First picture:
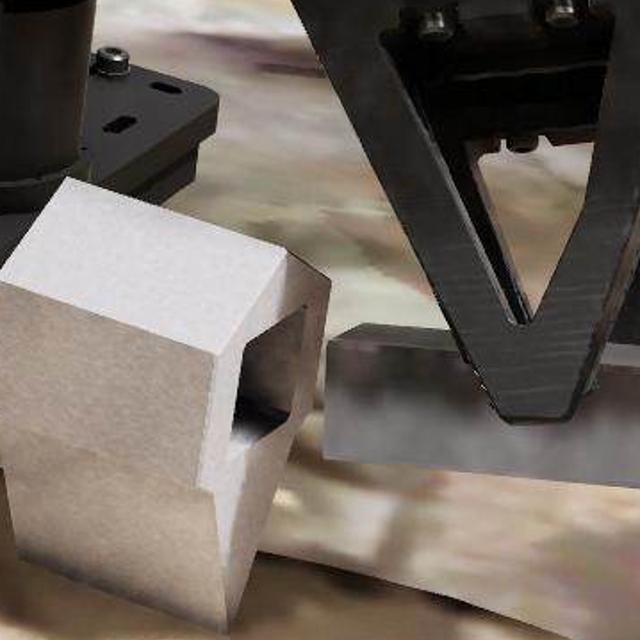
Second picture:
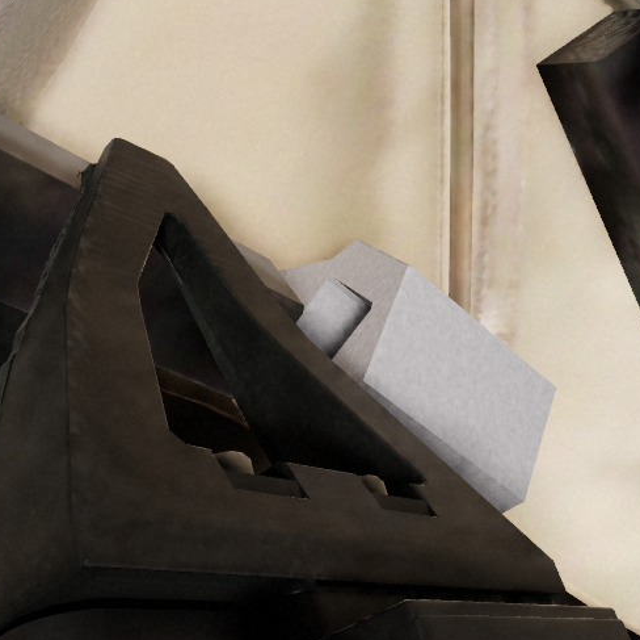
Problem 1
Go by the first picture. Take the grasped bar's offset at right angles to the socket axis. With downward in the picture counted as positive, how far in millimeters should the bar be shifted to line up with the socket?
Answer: +3.0 mm
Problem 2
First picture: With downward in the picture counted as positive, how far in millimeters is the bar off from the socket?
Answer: -3.0 mm
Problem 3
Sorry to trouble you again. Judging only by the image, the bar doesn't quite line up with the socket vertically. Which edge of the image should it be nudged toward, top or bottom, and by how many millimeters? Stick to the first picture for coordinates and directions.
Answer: Bottom, 3.0 mm
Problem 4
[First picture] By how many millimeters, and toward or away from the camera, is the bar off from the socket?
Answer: 4.3 mm away from the camera.
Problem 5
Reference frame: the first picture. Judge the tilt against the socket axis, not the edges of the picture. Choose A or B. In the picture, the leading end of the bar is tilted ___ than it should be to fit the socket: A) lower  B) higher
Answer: A
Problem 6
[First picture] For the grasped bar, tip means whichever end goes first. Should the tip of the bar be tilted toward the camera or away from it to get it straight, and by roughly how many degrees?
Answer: Away from the camera, 3°
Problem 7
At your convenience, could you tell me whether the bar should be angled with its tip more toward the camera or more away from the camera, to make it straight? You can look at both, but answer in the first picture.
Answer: Away
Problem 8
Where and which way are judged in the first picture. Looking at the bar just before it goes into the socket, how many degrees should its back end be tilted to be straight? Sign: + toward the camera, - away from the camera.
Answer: +3°
